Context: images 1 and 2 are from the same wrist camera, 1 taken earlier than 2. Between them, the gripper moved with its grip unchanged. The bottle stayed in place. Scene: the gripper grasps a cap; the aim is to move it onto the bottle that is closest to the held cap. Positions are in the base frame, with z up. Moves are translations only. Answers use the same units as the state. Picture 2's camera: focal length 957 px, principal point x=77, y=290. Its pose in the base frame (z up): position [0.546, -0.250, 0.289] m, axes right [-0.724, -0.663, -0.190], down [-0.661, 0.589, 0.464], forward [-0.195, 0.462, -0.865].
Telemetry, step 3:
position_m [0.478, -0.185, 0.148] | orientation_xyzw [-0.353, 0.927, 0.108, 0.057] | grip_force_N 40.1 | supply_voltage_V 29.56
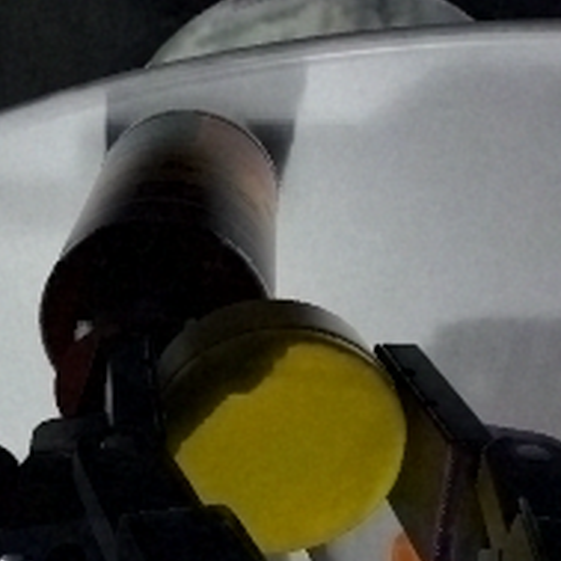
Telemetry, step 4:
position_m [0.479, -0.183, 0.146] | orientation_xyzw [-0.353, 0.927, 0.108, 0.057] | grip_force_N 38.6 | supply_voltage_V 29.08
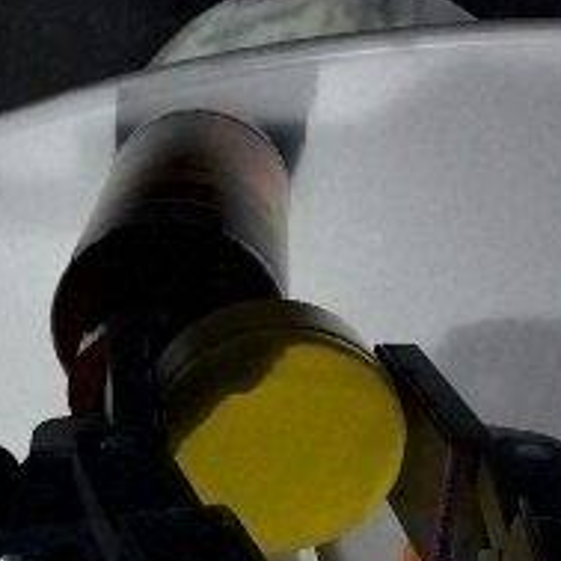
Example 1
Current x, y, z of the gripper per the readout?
[0.479, -0.183, 0.146]

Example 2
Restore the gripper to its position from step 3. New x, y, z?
[0.478, -0.185, 0.148]

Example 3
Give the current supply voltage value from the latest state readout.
29.08 V
